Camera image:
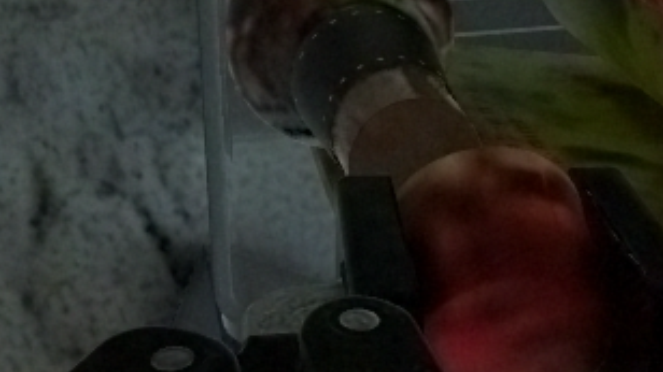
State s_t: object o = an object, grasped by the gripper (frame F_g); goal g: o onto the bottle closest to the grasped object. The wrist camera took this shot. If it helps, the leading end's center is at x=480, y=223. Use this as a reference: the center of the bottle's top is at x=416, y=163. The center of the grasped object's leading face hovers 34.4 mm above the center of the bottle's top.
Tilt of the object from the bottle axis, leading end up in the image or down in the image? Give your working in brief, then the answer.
Leading end at x=480, y=223
20 mm back along its center line: x=509, y=340
If it were straight, that would be at x=525, y=292
The difference has a component of 52.7 px down in the image
At about 7.85 px/mm, that's 52.7 / 7.85 = 6.7 mm
Its rear end leans asin(6.7 / 20) = 20° that way, so its leading end points up in the image
Answer: Up
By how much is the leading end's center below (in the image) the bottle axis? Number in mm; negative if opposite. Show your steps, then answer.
Leading end at x=480, y=223, bottle at x=416, y=163
Gap along the axis ≈ 34.4 mm
Pushed straight on, it lands at x=424, y=136
Its miss has a component of 26.7 px up in the image
Scale that way ≈ 6.13 px/mm
Offset = 26.7 / 6.13 = 4.4 mm
Answer: -4.4
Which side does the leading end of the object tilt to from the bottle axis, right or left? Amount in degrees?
Right, 3°
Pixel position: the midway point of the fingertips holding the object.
x=471, y=233
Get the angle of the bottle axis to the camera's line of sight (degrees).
24°
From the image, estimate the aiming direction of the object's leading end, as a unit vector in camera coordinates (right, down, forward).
[-0.07, -0.62, 0.78]
